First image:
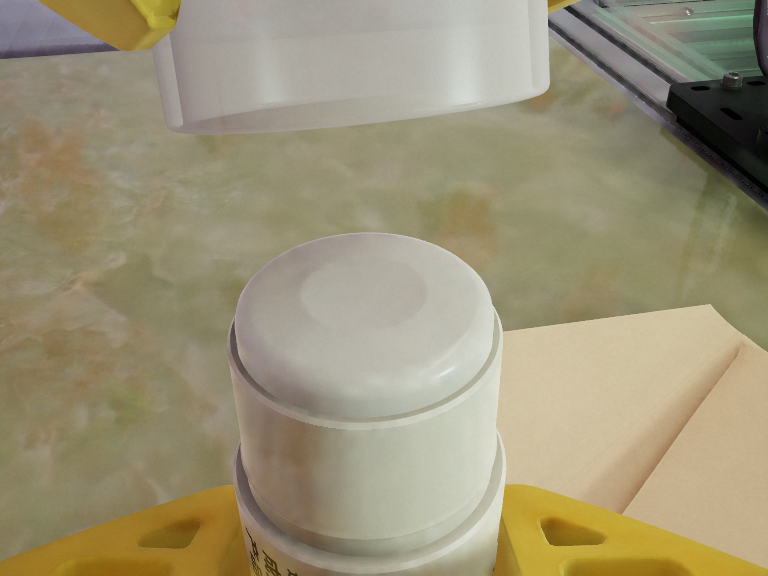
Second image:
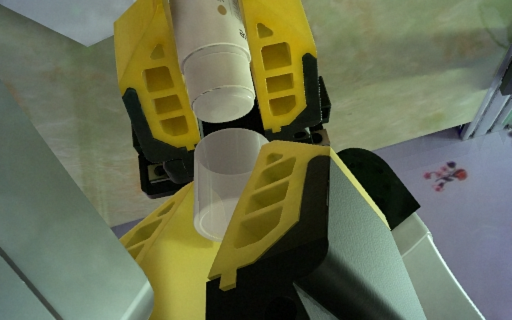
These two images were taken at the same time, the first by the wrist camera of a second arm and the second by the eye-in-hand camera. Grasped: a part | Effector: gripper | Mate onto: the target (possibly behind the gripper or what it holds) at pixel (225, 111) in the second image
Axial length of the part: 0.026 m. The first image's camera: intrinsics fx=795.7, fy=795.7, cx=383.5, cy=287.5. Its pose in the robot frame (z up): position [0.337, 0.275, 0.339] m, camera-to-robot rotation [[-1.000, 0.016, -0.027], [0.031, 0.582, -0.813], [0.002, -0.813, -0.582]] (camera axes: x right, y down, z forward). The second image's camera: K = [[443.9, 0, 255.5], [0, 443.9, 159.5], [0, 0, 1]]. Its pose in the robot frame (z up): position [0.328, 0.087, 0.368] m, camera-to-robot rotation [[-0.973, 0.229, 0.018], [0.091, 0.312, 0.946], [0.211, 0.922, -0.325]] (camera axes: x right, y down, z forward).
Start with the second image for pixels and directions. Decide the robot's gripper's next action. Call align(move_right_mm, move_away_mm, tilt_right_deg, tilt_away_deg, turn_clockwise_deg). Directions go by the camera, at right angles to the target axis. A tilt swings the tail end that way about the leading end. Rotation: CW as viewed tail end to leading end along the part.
align(0.3, -0.2, 6, 18, 0)
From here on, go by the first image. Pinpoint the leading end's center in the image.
(358, 108)
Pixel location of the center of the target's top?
(365, 289)
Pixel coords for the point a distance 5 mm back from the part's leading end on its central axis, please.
(350, 31)
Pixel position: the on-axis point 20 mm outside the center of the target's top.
(362, 37)
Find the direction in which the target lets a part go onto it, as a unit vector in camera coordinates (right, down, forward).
[0.00, 0.81, 0.58]
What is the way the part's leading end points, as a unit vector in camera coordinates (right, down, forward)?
[0.10, 0.95, 0.29]
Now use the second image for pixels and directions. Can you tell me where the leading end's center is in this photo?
(233, 153)
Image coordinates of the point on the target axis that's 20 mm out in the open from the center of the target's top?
(237, 166)
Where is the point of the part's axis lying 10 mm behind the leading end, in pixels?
(234, 178)
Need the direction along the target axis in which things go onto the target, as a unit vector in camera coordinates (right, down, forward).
[-0.21, -0.92, 0.32]
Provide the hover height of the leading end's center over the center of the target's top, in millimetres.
15
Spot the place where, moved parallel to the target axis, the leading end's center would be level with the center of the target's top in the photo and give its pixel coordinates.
(224, 112)
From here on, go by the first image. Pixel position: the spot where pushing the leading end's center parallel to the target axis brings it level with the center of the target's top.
(361, 290)
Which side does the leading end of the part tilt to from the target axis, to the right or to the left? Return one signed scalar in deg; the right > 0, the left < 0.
5
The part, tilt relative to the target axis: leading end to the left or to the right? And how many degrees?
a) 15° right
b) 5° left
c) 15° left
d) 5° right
d
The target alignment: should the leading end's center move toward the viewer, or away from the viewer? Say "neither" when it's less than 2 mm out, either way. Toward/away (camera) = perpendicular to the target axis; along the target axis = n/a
neither
